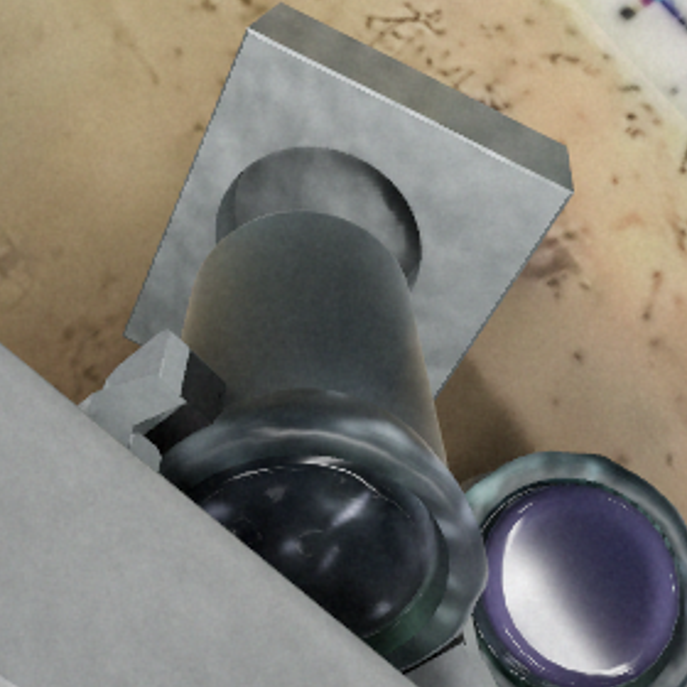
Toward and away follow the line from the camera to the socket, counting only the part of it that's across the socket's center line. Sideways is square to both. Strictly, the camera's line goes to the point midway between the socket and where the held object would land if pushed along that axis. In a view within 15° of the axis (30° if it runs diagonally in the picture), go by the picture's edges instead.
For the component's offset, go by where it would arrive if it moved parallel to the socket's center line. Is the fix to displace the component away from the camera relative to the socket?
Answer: No
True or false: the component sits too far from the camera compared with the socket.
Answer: True
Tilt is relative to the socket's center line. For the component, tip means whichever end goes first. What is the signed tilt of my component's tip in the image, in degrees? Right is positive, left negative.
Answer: -12°
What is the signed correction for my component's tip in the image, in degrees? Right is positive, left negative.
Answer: 12°
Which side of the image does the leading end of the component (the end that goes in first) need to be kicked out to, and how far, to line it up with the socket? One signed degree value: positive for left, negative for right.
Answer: -12°
